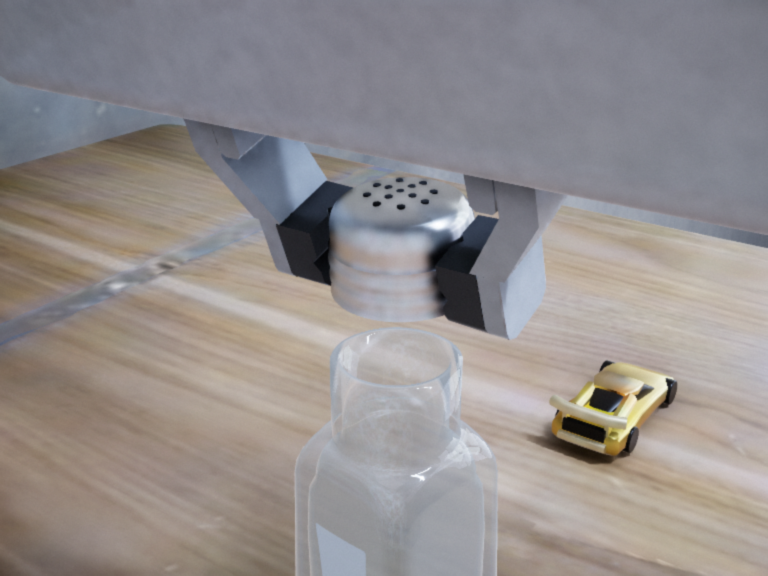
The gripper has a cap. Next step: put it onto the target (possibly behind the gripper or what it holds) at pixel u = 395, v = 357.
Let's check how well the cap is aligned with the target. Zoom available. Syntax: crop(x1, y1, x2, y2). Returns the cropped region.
crop(230, 170, 540, 480)
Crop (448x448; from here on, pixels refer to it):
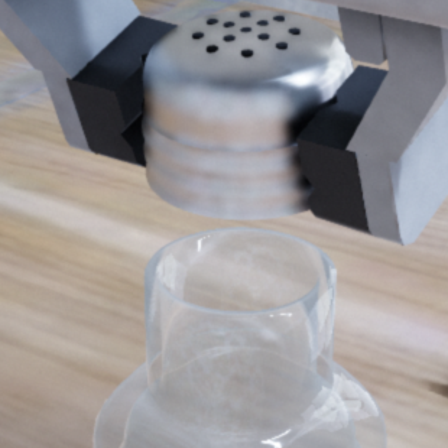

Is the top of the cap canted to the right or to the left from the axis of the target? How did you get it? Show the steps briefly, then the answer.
Lower end at (251, 165)
20 mm back along its center line: (246, 45)
If it were straight, that would be at (251, 41)
The difference has a component of 5.2 px to the left
At about 6.81 px/mm, that's 5.2 / 6.81 = 0.8 mm
Its top leans asin(0.8 / 20) = 2° that way, so its lower end points to the right
Answer: Left

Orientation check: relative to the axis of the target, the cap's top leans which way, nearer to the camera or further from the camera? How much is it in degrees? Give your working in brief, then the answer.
If it were straight, the cap would be seen about 66° from end-on
It's seen about 61° from end-on
Its top leans 66 - 61 = 5° nearer to the camera, so its lower end points further from the camera
Answer: Nearer, 5 deg

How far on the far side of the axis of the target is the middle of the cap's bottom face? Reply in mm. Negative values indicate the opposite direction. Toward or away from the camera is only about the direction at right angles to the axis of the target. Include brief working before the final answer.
Lower end at (251, 165), target at (239, 271)
Gap along the axis ≈ 16.6 mm
Pushed straight on, it lands at (251, 260)
Its miss has a component of 10.3 px further from the camera
Scale that way ≈ 3.04 px/mm
Offset = 10.3 / 3.04 = 3.4 mm
Answer: 3.4
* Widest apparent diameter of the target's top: 192 px
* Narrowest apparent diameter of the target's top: 92 px
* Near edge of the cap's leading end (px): (252, 219)
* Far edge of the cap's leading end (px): (251, 117)
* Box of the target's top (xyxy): [144, 227, 335, 320]
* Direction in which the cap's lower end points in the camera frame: [0.05, 0.88, 0.48]
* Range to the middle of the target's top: 21.6 cm
